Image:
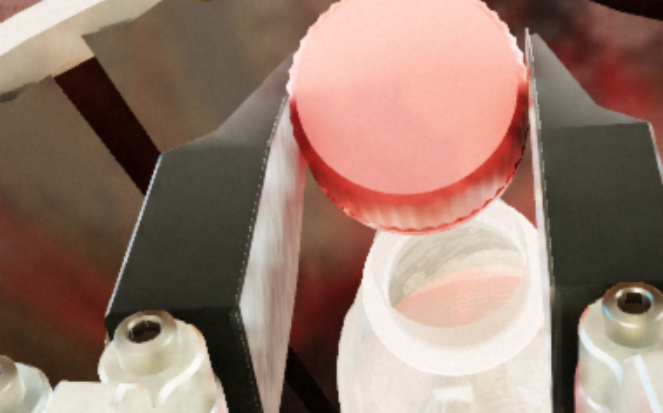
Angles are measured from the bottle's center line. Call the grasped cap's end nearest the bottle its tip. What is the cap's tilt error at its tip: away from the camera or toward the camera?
The tip is off by 15° away from the camera.
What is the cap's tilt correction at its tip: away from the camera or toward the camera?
The tip needs 15° toward the camera.
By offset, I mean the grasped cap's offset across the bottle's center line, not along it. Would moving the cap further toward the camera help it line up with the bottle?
Yes
